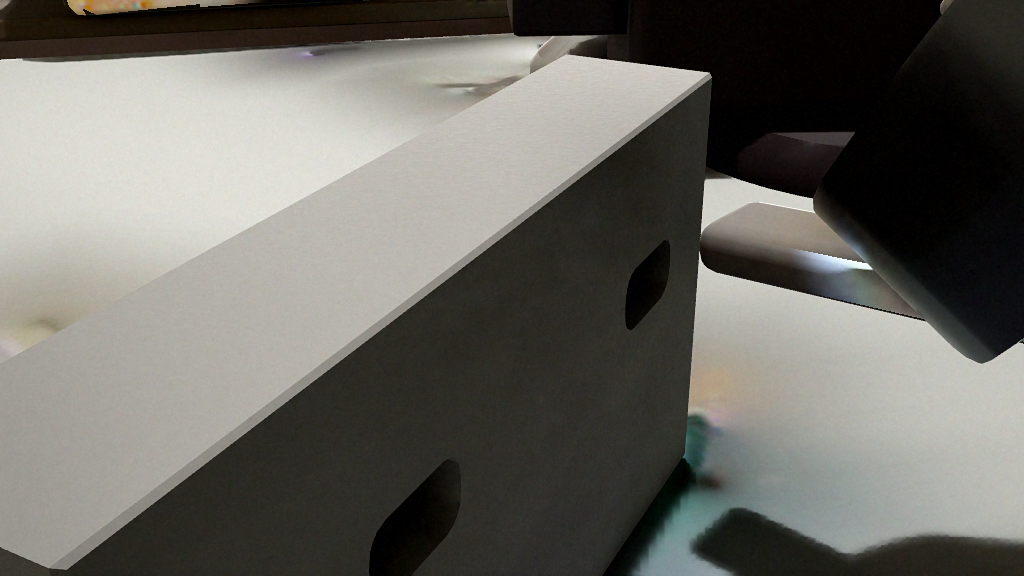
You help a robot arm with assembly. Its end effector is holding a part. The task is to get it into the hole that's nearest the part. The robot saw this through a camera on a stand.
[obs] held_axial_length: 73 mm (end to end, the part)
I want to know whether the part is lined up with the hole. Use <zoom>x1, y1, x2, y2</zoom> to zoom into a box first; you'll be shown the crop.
<zoom>510, 0, 930, 420</zoom>
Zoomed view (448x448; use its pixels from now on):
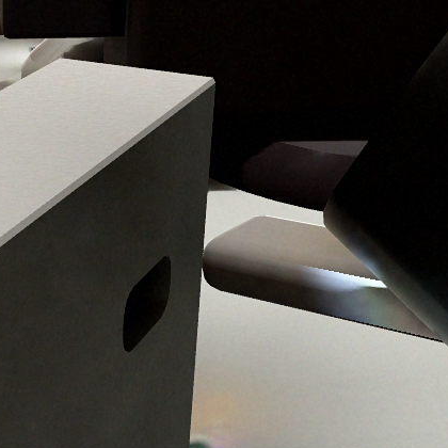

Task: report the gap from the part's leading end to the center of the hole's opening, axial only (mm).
7 mm

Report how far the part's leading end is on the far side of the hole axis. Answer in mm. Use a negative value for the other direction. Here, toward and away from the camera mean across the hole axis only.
7

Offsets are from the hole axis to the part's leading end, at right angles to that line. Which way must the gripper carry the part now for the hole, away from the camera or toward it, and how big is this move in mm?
Toward the camera, 7 mm.

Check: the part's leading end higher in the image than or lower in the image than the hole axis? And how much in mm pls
higher, 10 mm

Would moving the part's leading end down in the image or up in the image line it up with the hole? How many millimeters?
down, 10 mm

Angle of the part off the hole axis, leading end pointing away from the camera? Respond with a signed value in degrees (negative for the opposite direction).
14

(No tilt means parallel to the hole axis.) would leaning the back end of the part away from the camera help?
yes

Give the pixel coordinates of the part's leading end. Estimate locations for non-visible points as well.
(224, 248)

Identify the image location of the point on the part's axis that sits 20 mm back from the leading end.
(358, 275)

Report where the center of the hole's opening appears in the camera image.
(147, 303)

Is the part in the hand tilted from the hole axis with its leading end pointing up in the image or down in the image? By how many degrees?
up, 1°

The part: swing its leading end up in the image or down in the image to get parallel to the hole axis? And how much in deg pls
down, 1°

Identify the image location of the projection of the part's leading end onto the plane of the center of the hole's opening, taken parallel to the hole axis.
(176, 239)

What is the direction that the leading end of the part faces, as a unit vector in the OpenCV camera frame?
[-0.75, -0.21, 0.63]
